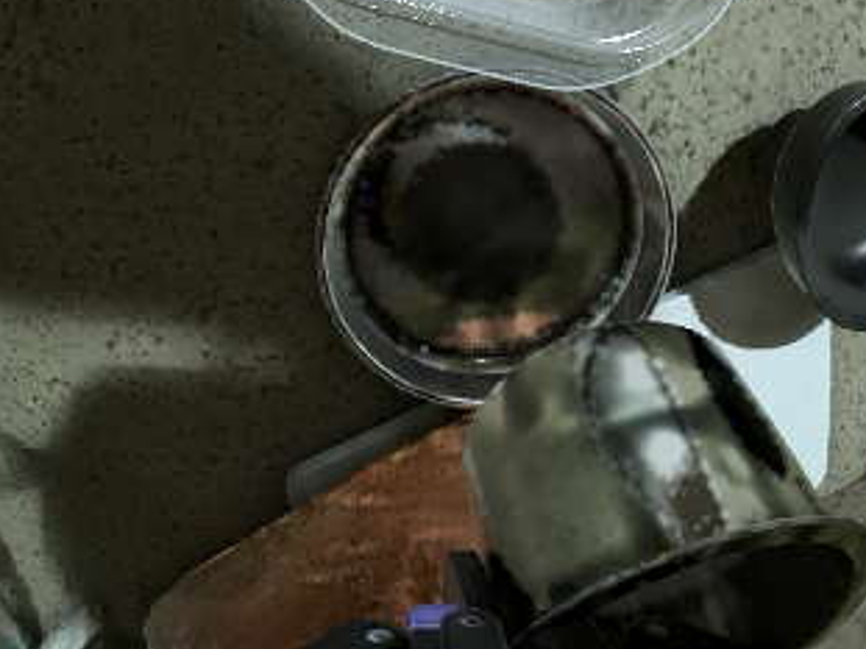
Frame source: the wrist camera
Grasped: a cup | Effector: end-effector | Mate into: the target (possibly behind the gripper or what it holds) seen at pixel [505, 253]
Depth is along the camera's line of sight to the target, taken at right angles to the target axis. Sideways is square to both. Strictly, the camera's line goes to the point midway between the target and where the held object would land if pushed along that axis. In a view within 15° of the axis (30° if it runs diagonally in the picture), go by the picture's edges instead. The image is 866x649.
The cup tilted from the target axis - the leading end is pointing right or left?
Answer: Right

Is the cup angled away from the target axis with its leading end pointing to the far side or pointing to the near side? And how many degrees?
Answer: Near side, 6.6°

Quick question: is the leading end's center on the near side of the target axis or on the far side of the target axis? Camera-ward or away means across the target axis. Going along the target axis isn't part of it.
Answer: Far side

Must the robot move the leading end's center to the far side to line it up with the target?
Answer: No

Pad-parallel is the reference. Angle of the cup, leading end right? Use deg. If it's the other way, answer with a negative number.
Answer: -3.4
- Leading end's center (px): (604, 434)
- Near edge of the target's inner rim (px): (405, 102)
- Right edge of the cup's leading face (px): (729, 371)
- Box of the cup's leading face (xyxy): [465, 317, 731, 522]
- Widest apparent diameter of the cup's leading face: 280 px
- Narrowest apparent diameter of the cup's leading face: 187 px
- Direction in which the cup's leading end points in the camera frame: [-0.06, -0.71, 0.70]
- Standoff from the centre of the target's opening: 0.069 m
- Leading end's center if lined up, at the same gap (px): (563, 347)
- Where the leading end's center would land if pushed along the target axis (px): (544, 326)
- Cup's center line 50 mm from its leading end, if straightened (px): (665, 554)
